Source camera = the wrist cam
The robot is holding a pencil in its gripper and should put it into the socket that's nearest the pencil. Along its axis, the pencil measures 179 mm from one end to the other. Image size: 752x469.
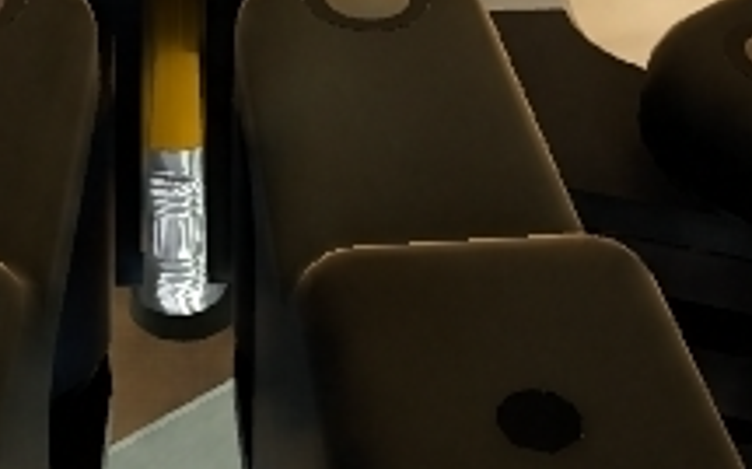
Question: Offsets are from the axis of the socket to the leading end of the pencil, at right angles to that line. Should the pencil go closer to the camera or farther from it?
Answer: Farther
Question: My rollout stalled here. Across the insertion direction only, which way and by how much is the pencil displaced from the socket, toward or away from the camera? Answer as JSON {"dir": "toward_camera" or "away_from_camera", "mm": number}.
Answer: {"dir": "toward_camera", "mm": 3.7}
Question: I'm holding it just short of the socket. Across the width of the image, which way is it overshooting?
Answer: To the left.
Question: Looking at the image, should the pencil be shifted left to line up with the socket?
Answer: No
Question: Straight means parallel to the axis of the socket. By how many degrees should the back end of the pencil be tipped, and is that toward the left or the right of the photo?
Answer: 11°, toward the left.
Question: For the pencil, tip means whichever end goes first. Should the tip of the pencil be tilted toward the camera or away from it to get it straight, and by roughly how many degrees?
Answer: Away from the camera, 6°
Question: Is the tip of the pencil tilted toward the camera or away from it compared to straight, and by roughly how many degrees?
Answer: Toward the camera, 6°
